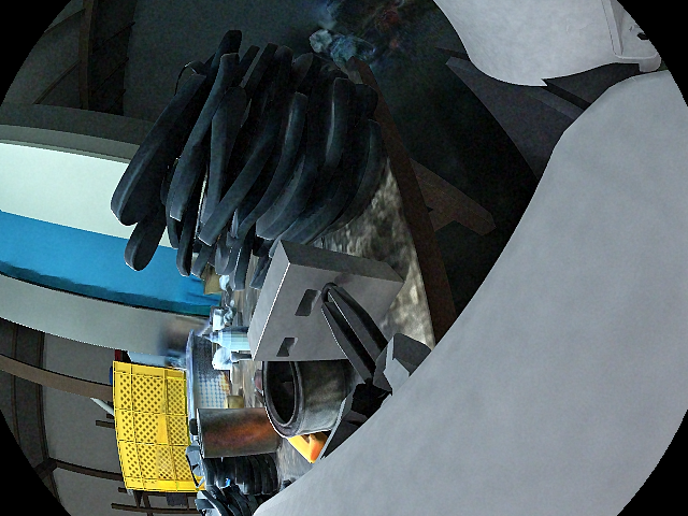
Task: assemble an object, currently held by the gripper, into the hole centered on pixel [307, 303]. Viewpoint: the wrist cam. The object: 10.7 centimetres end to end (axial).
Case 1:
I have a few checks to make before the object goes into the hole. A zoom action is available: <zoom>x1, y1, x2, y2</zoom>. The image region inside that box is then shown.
<zoom>260, 190, 420, 350</zoom>
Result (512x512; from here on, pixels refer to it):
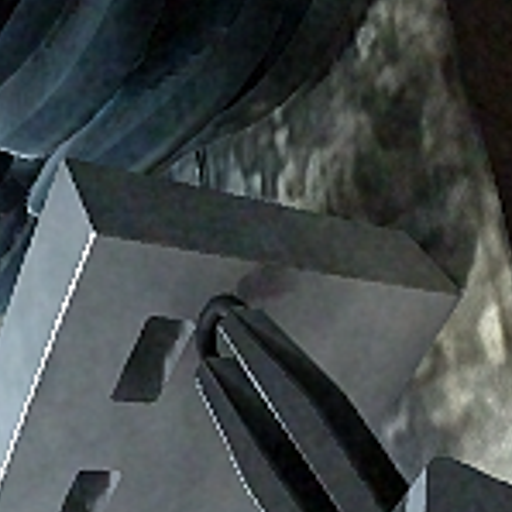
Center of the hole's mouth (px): (152, 362)
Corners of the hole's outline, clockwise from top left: (147, 315), (197, 321), (156, 404), (108, 400)

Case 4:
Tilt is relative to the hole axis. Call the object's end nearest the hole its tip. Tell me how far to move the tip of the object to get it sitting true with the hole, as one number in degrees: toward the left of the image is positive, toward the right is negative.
-3°
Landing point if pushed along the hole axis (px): (202, 304)
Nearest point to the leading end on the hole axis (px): (154, 367)
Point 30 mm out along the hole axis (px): (207, 481)
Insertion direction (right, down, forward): [-0.40, -0.53, 0.75]
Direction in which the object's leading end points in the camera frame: [-0.46, -0.53, 0.72]

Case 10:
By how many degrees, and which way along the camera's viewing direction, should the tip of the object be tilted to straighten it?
2° away from the camera

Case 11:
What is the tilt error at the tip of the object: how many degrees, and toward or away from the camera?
2° toward the camera
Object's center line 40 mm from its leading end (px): (313, 468)

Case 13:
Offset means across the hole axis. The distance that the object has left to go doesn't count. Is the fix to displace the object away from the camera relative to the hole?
Yes

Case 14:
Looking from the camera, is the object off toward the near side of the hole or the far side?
Near side
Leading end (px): (205, 309)
